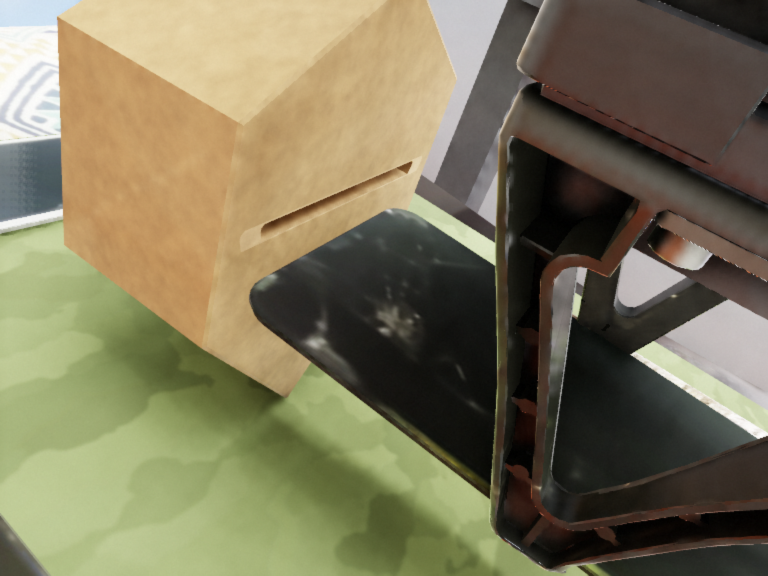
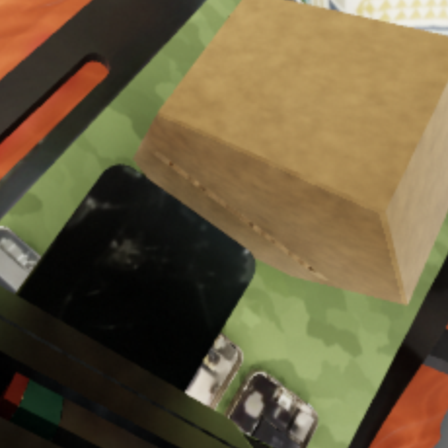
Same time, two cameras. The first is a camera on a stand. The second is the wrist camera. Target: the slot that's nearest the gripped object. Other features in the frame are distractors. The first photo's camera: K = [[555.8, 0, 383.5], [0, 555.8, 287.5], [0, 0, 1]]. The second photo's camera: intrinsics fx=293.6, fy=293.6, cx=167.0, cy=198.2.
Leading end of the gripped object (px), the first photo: [331, 242]
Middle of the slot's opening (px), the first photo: [349, 194]
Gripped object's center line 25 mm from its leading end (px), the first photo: [408, 296]
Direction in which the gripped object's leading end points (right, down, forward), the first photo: [-0.80, -0.56, 0.22]
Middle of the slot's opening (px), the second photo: [244, 219]
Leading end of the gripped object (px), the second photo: [192, 210]
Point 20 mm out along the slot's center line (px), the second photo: [219, 262]
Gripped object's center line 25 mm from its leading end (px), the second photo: [157, 263]
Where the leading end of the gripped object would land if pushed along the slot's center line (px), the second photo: [203, 192]
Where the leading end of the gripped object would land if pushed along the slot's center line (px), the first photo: [305, 226]
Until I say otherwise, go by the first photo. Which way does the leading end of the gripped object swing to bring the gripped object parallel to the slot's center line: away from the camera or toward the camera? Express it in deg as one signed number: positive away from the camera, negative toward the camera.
2.9
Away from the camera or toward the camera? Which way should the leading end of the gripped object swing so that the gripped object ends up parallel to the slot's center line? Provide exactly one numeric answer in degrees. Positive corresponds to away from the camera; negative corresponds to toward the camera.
2.9
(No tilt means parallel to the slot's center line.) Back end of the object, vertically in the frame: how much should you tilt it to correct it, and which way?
3.0°, up
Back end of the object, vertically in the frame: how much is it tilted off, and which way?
3.0°, down
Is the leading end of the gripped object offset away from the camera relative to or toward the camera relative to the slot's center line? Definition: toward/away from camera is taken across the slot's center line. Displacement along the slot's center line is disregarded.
Toward
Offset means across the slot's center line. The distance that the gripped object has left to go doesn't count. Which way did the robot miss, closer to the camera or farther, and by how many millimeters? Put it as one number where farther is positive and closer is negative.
-14.0 mm
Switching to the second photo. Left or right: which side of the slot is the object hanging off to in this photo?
left
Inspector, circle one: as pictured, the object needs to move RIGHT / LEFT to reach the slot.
Right
